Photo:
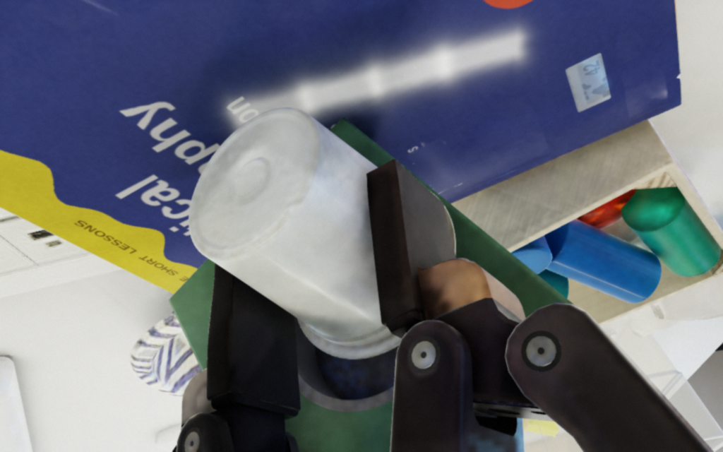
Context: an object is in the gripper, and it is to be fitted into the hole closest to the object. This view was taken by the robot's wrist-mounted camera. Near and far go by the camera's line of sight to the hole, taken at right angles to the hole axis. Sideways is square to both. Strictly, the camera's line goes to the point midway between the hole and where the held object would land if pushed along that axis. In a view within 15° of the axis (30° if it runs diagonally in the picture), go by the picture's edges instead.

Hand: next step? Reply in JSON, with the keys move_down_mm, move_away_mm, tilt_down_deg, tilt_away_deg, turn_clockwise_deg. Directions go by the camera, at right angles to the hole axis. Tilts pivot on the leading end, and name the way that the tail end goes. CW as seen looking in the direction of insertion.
{"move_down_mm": 10.9, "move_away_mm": 4.5, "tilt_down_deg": -2, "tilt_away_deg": -4, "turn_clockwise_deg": 0}
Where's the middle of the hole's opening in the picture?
[359, 307]
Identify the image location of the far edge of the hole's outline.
[307, 266]
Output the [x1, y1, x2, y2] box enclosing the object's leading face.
[294, 181, 456, 359]
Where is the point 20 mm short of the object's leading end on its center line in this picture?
[322, 231]
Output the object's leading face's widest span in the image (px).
192
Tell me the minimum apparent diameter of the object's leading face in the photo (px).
143
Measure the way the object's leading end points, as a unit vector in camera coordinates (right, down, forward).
[0.56, 0.45, 0.70]
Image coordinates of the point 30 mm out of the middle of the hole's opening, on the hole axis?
[297, 265]
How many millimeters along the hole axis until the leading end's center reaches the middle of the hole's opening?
13.4 mm
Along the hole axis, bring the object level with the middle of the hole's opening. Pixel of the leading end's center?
[392, 283]
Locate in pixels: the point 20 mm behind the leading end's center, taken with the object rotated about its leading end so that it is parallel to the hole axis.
[327, 231]
